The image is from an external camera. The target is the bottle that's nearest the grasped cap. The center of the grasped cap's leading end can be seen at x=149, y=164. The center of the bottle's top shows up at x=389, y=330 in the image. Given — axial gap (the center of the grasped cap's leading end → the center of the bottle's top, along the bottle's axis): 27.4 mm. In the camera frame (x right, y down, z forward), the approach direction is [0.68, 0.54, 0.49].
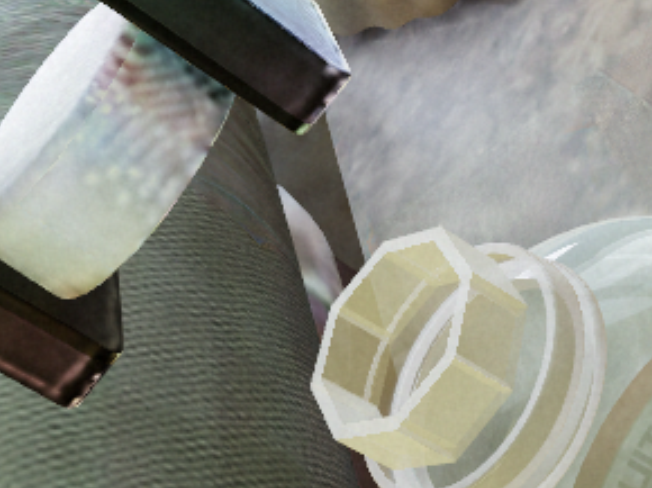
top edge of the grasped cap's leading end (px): x=235, y=39
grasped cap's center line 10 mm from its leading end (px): x=56, y=103
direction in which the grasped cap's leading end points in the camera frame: [0.73, 0.59, 0.34]
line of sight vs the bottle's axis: 55°
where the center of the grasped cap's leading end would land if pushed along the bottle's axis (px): x=371, y=294
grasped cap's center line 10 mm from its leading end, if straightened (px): x=57, y=111
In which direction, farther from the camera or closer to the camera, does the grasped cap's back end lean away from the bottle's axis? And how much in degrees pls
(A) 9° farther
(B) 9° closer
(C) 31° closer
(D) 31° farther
A
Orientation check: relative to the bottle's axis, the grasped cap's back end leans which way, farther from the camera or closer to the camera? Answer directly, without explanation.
farther
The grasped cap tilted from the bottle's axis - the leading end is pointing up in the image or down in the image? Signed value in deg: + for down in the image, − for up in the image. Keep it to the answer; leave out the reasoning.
3
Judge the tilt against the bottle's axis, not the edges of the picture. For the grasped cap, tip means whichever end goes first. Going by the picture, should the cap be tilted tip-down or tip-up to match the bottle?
tip-up
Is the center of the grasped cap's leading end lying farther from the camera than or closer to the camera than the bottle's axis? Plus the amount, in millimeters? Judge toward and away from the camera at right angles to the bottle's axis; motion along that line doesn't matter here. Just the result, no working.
6 mm farther
